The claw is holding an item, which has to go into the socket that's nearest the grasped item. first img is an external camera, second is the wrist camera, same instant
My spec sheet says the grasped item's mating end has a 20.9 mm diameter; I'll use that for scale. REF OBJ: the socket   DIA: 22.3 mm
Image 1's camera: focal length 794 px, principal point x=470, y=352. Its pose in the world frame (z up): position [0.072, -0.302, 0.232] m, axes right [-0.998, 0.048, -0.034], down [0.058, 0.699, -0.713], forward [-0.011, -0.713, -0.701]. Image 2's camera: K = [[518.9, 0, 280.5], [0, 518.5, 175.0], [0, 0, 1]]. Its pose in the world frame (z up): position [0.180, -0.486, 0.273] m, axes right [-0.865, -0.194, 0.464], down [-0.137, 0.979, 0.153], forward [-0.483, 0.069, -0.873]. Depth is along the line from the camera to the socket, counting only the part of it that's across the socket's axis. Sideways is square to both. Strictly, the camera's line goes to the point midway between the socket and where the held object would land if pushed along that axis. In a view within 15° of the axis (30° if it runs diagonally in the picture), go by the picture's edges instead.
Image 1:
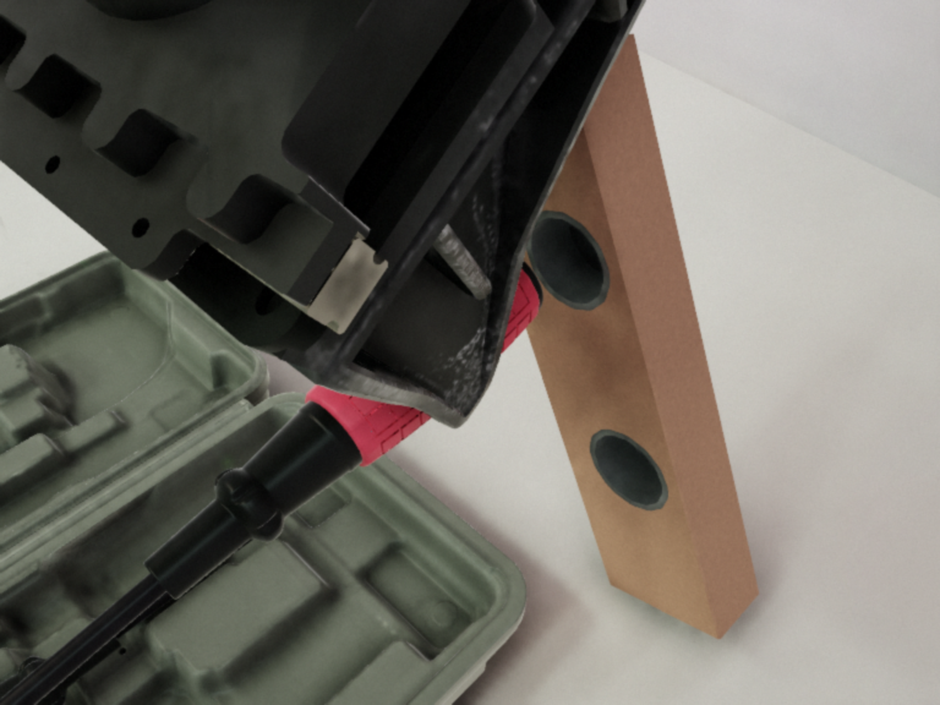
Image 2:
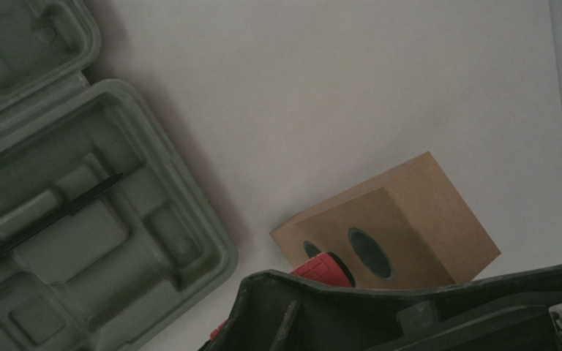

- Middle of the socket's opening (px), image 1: x=566, y=261
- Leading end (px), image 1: x=518, y=276
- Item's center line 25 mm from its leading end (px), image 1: x=442, y=341
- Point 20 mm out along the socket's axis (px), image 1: x=506, y=301
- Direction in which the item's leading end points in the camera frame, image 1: [0.69, -0.60, 0.41]
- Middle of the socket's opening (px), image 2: x=370, y=254
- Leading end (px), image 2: x=344, y=266
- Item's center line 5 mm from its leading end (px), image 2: x=334, y=274
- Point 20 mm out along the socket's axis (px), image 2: x=332, y=285
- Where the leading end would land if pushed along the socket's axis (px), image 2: x=368, y=248
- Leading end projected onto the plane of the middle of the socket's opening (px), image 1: x=554, y=252
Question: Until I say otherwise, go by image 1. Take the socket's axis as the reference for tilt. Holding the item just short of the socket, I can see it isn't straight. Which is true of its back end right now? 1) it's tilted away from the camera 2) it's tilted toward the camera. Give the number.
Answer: 1
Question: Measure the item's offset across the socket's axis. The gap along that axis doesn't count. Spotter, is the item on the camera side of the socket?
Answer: No
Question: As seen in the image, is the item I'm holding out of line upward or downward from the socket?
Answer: upward
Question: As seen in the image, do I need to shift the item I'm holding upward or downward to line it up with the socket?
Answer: downward
